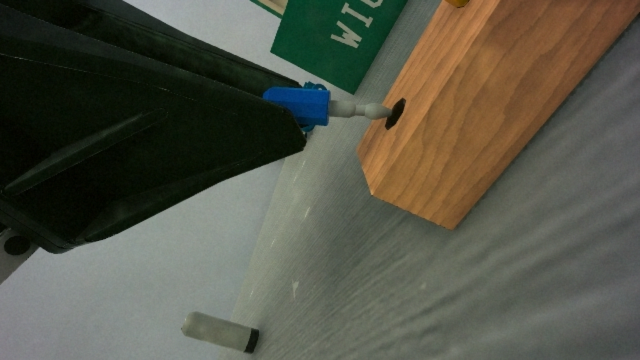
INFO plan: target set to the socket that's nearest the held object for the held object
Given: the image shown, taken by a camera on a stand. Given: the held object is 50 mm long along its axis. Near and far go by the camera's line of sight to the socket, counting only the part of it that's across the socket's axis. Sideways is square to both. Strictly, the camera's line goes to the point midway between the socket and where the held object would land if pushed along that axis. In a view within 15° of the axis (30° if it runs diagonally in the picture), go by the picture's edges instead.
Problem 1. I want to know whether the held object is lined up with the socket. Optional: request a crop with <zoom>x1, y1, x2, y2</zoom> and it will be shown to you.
<zoom>290, 0, 440, 150</zoom>
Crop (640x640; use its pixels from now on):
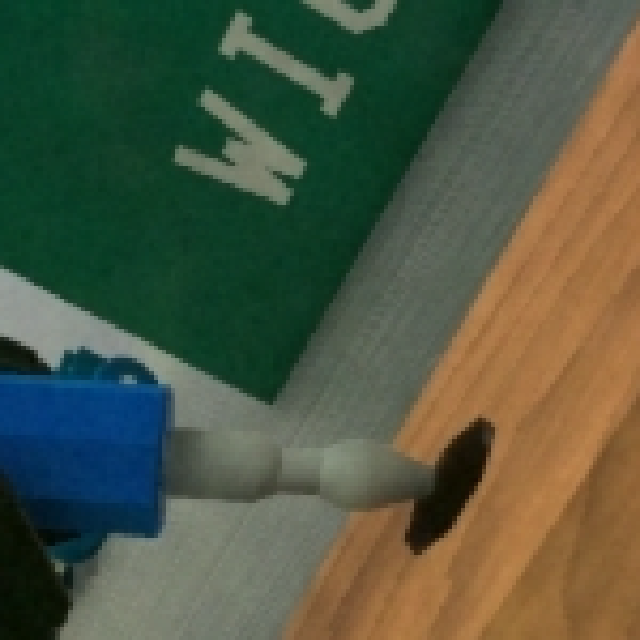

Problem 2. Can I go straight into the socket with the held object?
No. Swing the held object's back end 22.5° up in the image and 10.5° closer to the camera, pivoting on its leading end. Then push it straight in.

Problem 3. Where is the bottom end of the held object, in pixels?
[435, 481]

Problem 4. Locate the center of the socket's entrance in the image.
[448, 487]

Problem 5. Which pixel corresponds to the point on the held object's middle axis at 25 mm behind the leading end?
[44, 453]

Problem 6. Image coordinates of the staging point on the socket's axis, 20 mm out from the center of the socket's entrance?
[167, 341]

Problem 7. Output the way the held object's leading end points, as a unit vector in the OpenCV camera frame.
[0.99, 0.09, -0.09]

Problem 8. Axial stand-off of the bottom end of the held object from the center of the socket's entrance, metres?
0.0010 m

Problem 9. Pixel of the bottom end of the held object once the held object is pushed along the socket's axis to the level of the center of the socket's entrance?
[448, 488]

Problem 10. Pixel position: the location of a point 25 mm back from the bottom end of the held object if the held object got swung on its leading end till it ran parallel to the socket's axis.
[76, 294]
